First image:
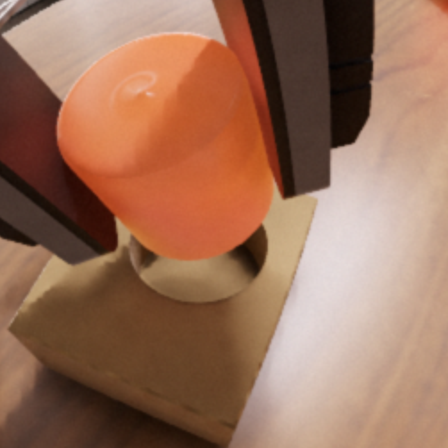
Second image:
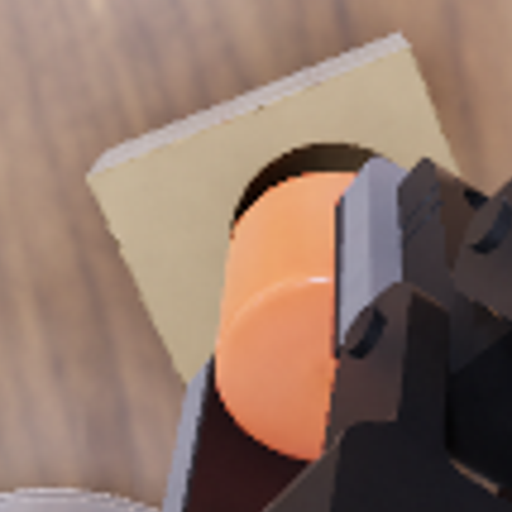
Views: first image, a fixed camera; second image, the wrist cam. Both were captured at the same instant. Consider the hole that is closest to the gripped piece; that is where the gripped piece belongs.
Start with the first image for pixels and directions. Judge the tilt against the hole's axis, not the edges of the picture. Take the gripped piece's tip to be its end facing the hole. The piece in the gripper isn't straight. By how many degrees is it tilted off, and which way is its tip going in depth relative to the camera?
10°, tip away from the camera
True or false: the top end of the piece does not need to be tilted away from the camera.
False
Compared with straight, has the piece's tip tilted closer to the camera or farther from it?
Farther from the camera.
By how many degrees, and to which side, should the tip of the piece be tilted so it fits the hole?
14° to the left
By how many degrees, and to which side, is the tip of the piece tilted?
14° to the right
